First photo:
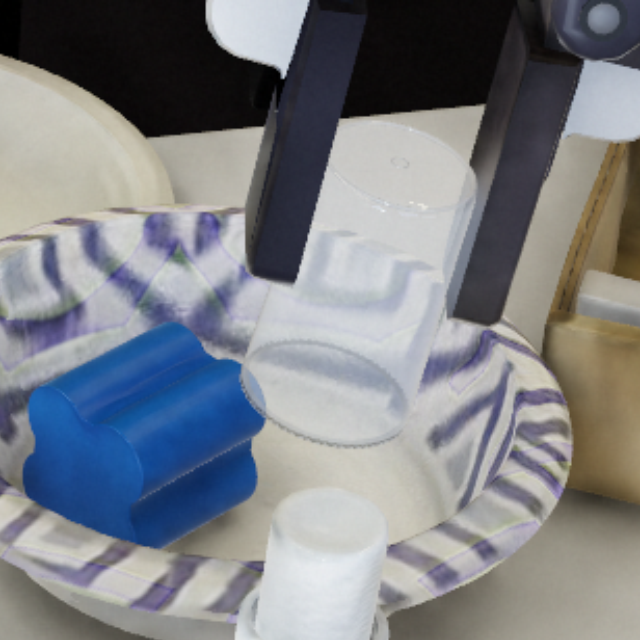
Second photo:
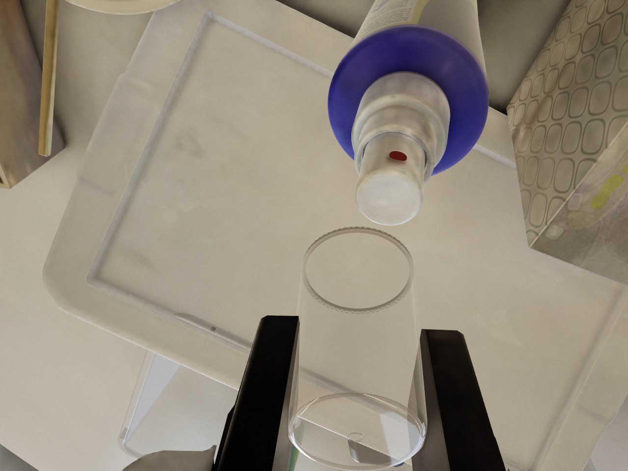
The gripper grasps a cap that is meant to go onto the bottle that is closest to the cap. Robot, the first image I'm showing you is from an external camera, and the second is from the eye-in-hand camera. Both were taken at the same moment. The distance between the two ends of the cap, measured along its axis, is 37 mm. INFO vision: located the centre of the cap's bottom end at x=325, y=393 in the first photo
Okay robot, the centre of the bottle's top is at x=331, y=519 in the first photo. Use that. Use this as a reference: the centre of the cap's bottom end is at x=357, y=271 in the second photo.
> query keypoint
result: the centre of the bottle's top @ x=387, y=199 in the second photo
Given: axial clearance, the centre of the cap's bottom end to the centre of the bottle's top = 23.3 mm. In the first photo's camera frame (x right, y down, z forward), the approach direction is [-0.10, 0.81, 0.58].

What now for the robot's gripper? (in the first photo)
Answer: Tilt the cap's back end 8.6 deg left, pivoting on its leading end. Move the cap 3.1 mm right and 3.6 mm to the far side. Then push it straight on.
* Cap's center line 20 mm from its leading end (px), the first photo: x=364, y=271
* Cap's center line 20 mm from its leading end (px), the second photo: x=356, y=347
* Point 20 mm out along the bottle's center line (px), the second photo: x=377, y=251
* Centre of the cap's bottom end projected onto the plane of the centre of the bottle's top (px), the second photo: x=372, y=209
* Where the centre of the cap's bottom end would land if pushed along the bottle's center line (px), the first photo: x=306, y=532
